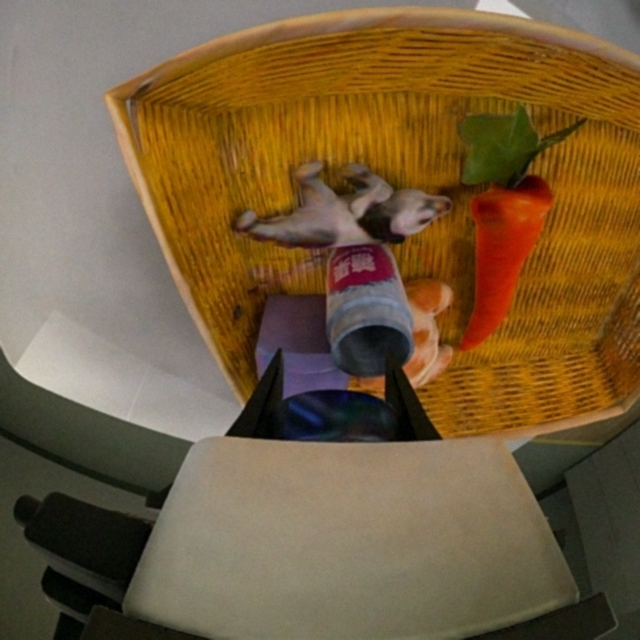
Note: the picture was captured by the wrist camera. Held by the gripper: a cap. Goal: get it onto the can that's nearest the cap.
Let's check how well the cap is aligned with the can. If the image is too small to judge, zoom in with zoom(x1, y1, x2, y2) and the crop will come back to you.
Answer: zoom(200, 220, 460, 480)
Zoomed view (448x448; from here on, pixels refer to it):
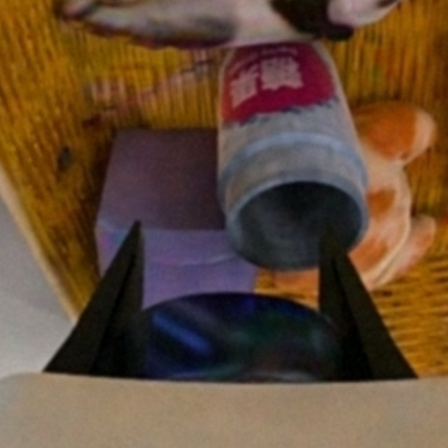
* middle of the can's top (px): x=298, y=228
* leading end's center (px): x=230, y=346
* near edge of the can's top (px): x=297, y=174
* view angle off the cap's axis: 64°
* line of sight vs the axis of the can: 49°
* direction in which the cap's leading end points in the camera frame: [0.04, -0.73, 0.68]
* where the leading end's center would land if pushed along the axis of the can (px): x=229, y=221
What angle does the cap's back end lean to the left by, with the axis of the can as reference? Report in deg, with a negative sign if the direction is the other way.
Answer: 1
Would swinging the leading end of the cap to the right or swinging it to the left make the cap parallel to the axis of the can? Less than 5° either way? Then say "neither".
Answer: neither
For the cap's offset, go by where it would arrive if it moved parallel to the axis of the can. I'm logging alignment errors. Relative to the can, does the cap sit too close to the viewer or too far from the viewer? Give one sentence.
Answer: It sits too close to the viewer.
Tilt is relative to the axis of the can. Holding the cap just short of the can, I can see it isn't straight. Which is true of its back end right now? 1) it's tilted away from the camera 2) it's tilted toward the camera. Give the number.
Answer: 1
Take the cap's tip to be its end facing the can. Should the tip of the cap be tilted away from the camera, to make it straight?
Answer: Yes
